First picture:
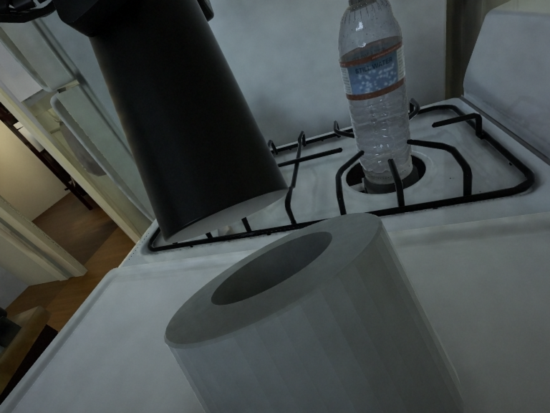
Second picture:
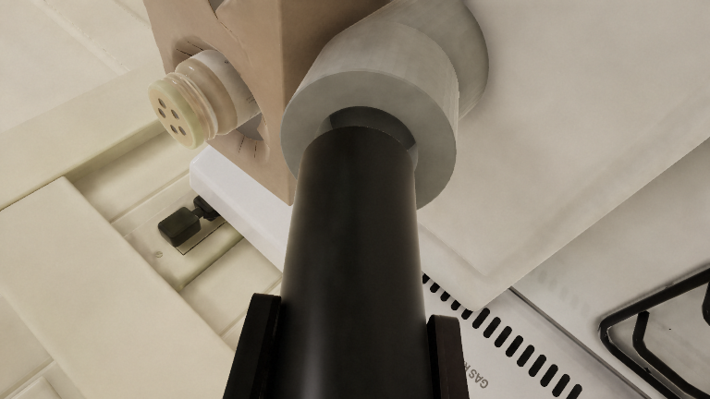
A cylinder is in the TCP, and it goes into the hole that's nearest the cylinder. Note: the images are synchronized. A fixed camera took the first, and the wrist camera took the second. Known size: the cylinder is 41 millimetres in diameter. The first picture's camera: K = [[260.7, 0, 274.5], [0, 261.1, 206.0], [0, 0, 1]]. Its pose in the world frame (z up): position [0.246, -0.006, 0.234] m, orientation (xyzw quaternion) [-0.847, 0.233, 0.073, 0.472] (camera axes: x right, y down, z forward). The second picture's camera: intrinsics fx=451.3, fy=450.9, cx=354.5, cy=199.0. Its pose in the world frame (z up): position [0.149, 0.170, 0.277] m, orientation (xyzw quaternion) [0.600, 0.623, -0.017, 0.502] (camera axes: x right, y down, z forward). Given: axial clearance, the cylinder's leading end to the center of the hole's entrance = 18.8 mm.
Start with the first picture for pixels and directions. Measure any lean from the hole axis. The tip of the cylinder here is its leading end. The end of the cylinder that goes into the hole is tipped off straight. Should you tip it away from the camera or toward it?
away
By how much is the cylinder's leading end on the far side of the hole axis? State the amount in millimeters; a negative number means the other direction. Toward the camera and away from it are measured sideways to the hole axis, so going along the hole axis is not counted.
2
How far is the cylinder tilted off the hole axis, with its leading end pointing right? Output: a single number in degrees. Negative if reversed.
-4
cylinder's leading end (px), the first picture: [231, 217]
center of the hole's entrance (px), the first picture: [271, 263]
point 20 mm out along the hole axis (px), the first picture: [242, 208]
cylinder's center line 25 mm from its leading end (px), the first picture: [201, 148]
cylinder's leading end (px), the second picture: [356, 172]
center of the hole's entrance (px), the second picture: [364, 153]
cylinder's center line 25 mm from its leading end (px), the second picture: [354, 222]
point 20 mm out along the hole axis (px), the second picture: [355, 184]
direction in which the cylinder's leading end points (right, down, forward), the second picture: [0.03, -0.68, 0.73]
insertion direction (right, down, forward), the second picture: [0.19, -0.64, 0.74]
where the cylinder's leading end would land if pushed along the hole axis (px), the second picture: [365, 143]
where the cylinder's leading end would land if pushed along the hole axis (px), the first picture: [258, 269]
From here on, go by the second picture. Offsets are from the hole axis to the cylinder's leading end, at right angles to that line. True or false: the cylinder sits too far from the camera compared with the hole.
False
